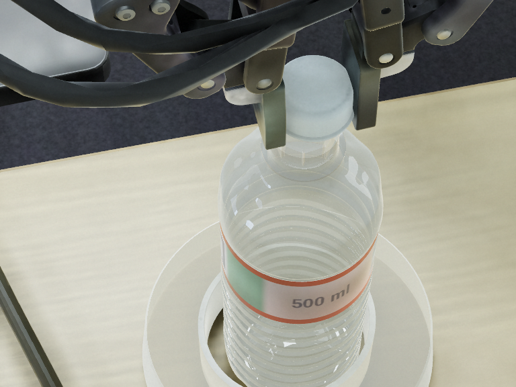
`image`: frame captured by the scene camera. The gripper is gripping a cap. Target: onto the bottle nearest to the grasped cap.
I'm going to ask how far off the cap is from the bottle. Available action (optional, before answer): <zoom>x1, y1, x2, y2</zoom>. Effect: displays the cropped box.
<zoom>210, 70, 350, 210</zoom>
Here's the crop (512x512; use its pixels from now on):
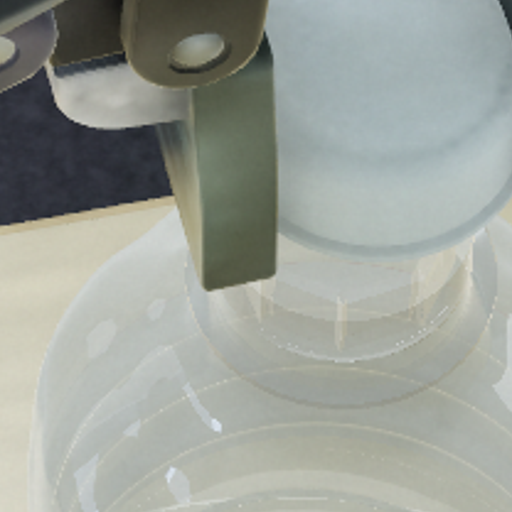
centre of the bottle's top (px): (345, 208)
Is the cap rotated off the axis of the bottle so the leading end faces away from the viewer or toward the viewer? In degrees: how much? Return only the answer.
away, 2°
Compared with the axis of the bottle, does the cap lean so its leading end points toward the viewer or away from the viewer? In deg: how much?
away, 2°
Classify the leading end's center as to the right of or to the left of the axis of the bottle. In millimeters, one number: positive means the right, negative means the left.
+2.5
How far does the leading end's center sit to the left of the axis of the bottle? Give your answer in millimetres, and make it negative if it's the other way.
-2.5
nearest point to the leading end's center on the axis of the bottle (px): (350, 113)
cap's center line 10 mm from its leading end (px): (378, 72)
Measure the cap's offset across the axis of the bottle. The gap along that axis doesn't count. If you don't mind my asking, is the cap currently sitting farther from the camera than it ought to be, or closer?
closer
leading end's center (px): (376, 131)
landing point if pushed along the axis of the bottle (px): (369, 226)
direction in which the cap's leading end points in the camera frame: [0.01, 0.48, 0.88]
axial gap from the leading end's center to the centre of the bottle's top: 16.3 mm
